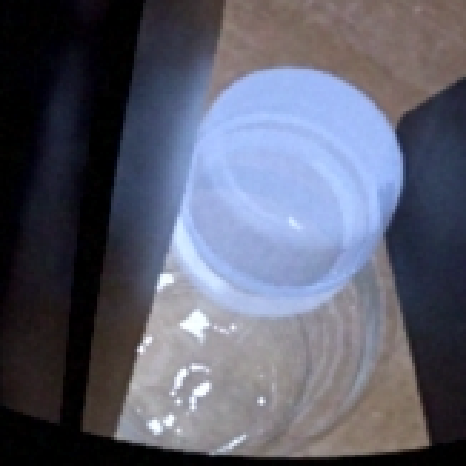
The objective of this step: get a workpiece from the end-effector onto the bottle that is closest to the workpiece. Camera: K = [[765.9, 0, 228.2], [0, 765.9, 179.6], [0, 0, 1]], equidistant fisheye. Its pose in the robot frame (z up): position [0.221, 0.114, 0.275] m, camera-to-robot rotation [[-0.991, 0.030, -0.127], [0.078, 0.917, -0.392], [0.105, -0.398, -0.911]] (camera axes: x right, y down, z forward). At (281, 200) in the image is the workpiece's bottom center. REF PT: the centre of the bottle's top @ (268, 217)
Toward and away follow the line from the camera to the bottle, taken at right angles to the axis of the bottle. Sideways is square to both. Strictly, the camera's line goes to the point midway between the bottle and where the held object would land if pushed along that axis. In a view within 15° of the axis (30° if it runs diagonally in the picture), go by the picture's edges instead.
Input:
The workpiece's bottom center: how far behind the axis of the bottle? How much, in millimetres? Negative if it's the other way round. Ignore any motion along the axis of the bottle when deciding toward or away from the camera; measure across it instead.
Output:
0

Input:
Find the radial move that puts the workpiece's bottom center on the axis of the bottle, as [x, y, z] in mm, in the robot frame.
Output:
[0.4, -0.6, 0.0]

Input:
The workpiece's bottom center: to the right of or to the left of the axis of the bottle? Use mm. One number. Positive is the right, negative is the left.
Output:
1

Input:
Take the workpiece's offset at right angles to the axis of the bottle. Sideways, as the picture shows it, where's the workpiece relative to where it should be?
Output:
Too far right

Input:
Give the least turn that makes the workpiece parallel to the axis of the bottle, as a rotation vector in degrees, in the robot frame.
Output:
[-5, 4, 0]

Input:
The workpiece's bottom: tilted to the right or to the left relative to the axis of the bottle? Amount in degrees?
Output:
1.3° left

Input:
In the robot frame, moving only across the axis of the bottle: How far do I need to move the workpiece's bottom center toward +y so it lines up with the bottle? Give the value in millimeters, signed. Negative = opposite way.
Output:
-1

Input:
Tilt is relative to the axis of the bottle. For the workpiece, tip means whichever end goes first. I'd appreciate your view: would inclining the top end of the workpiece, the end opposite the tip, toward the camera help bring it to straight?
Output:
Yes

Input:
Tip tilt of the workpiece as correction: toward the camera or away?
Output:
As correction, the tip should be tilted 5.8° away from the camera.

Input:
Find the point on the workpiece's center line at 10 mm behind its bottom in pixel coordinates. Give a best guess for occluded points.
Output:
(299, 164)

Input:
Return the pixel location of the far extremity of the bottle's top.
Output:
(305, 134)

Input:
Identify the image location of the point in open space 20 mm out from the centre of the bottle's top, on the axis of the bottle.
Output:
(294, 158)

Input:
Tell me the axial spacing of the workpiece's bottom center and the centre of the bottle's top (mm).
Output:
8

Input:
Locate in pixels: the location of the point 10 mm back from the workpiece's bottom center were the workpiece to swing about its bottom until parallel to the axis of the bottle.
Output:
(294, 169)

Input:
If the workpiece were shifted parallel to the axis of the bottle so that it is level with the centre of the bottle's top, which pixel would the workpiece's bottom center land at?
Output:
(272, 220)

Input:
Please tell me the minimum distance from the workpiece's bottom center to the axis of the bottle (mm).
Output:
1
